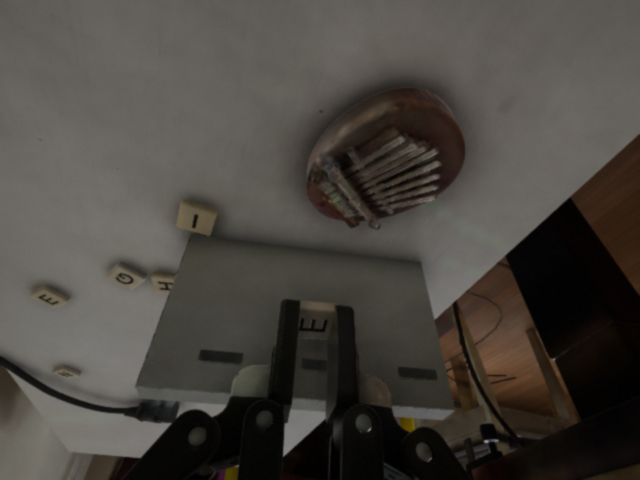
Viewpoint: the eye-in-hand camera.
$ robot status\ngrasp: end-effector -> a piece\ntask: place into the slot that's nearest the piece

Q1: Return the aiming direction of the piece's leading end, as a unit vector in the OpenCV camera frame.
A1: [-0.15, 0.77, 0.62]
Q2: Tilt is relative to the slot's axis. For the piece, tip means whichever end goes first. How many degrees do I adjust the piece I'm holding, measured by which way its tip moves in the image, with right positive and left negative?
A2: -2.5°
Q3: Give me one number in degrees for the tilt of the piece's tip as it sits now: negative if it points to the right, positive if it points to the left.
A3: -2.5°
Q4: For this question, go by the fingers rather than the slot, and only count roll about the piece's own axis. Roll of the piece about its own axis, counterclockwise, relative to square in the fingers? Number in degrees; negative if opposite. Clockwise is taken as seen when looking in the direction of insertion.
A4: 1.8
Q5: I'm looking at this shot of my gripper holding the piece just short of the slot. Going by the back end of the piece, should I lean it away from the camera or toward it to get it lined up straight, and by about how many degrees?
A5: Toward the camera, 7.3°
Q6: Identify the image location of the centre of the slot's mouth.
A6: (322, 365)
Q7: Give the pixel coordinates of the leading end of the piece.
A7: (309, 335)
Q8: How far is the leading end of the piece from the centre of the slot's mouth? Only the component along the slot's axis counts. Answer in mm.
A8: 24.2 mm
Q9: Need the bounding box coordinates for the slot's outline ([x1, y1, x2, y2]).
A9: [301, 358, 342, 372]
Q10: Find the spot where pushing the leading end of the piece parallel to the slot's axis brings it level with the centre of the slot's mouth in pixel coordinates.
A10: (302, 359)
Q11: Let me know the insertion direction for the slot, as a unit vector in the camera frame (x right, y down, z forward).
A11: [-0.16, 0.67, 0.72]
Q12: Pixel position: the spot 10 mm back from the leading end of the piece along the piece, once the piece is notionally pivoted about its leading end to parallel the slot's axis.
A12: (312, 323)
